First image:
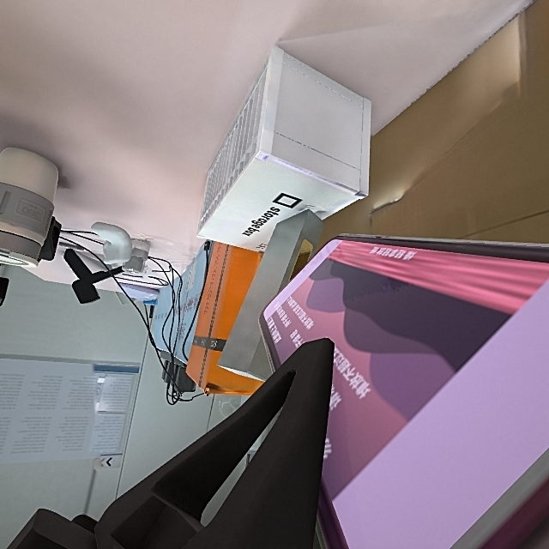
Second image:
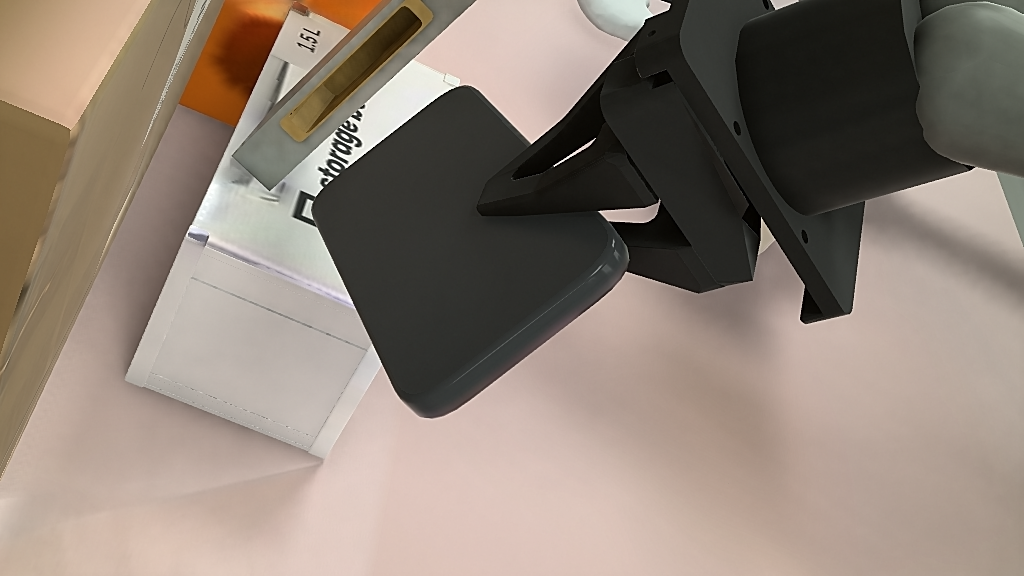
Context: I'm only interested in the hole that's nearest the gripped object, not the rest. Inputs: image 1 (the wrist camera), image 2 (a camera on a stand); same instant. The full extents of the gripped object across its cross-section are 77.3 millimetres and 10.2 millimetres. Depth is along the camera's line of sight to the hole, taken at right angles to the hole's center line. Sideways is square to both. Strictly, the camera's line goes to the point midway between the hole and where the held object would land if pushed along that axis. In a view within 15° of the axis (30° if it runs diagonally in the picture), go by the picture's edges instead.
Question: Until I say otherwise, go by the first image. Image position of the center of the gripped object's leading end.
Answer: [300, 278]
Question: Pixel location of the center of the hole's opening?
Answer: [293, 285]
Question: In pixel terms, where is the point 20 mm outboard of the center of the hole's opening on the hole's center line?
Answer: [309, 282]
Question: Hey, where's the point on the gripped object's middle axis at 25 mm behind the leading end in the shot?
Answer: [309, 286]
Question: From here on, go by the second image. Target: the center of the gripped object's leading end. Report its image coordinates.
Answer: [390, 146]
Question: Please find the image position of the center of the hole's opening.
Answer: [353, 72]
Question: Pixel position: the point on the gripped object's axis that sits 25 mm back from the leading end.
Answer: [406, 168]
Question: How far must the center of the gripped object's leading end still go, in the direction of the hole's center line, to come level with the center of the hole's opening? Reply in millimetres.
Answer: 43 mm
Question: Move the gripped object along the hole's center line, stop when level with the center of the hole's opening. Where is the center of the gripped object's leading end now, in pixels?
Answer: [423, 96]
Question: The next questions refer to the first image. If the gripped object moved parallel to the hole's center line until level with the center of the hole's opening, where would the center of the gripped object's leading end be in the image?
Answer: [263, 285]
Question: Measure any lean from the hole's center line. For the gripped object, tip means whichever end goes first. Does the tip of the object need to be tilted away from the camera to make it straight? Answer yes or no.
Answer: no
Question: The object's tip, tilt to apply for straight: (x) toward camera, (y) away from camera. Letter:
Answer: x
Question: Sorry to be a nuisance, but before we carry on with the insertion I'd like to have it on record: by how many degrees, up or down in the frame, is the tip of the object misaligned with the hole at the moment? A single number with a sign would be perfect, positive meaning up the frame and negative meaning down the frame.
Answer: +12°
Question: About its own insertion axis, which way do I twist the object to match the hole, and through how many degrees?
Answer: Counterclockwise, through 12 degrees.
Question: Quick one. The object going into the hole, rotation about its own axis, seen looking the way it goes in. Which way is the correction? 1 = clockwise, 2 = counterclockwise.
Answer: 2
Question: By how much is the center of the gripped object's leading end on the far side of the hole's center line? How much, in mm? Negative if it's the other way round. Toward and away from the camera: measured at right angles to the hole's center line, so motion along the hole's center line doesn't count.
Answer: -30
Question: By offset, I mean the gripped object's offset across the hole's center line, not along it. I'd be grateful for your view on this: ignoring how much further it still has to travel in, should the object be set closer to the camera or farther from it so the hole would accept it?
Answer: farther
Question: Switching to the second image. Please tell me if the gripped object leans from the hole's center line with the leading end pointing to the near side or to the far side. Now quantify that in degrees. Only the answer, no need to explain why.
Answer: 26 degrees to the far side
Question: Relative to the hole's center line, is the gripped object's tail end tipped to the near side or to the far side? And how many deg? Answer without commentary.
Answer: 26 degrees to the near side
